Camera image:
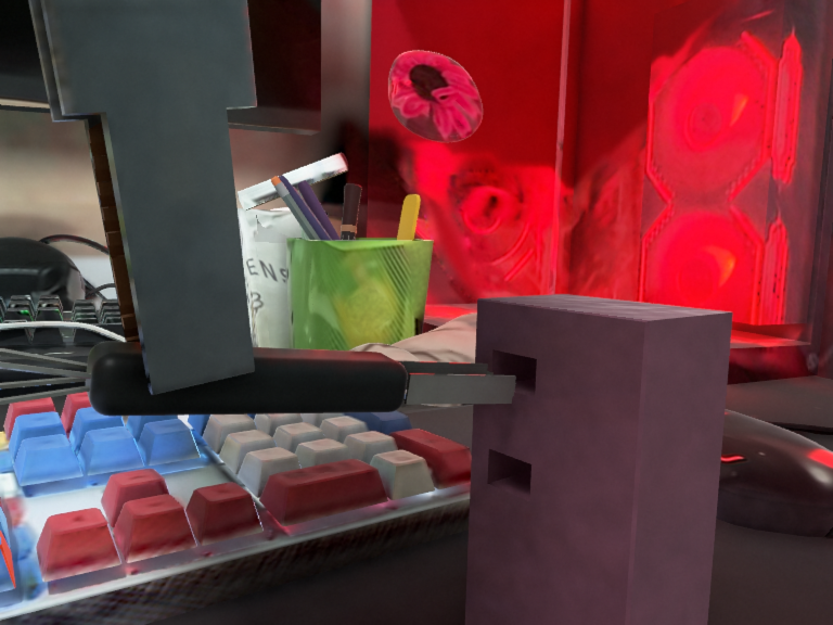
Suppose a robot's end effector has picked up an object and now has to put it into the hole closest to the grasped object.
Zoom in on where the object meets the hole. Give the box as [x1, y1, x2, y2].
[370, 280, 610, 520]
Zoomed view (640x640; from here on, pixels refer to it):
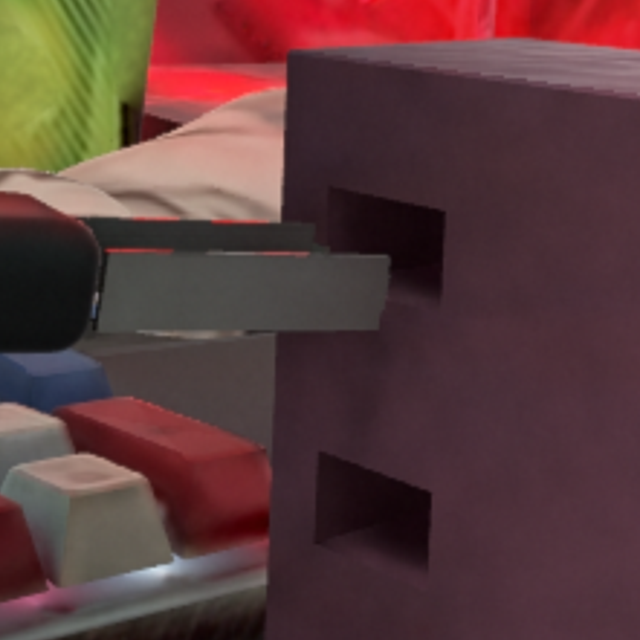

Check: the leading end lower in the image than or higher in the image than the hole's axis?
Lower

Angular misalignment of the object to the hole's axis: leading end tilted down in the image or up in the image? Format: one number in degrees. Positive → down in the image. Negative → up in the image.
8

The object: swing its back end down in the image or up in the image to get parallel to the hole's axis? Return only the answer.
Down

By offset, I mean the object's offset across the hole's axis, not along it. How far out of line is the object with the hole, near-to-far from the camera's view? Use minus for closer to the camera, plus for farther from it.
+2.2 mm

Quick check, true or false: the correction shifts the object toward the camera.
True

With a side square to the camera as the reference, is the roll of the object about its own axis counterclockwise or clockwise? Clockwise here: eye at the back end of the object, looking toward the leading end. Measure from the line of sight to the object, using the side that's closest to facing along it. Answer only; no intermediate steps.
Clockwise

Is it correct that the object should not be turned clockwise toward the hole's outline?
Yes

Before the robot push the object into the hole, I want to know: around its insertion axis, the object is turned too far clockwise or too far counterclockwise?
Too far clockwise

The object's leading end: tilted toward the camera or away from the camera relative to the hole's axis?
Toward

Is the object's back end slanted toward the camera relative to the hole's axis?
No
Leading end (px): (348, 275)
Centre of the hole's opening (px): (382, 248)
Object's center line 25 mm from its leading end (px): (85, 271)
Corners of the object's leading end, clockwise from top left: (316, 223), (395, 257), (382, 330), (304, 292)
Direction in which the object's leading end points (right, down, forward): [0.85, 0.07, 0.52]
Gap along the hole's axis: 2.2 mm
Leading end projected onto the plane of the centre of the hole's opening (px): (367, 272)
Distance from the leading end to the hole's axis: 2.8 mm
